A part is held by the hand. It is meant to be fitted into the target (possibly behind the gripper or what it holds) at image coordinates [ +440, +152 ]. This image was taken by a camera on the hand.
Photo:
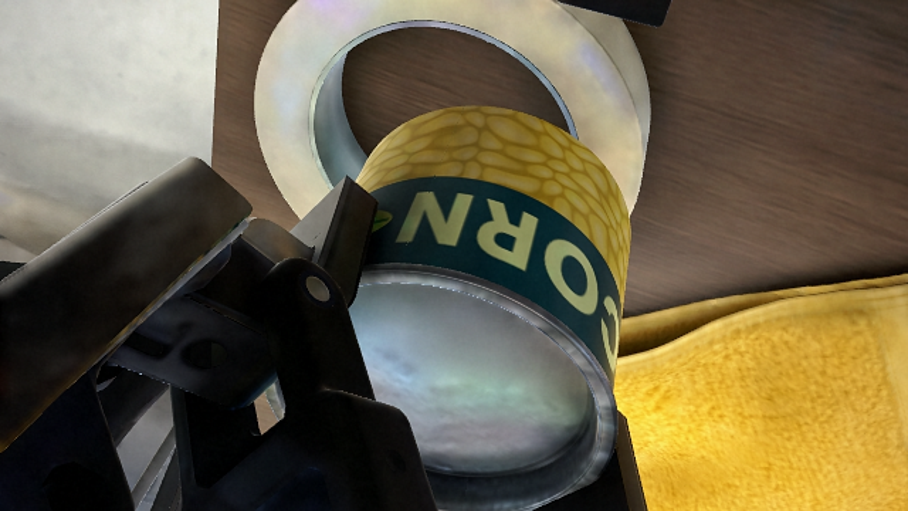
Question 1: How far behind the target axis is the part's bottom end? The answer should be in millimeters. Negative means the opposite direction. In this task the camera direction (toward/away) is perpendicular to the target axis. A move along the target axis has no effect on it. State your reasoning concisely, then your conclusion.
Leading end at [490, 226], target at [440, 152]
Gap along the axis ≈ 48.7 mm
Pushed straight in, it lands at [526, 119]
Its miss has a component of 63.3 px toward the viewer
Scale that way ≈ 3.03 px/mm
Offset = 63.3 / 3.03 = 20.9 mm
Answer: -20.9
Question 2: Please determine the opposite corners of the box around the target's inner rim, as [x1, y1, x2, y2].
[315, 26, 575, 257]
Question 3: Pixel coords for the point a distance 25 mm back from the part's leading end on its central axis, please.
[467, 298]
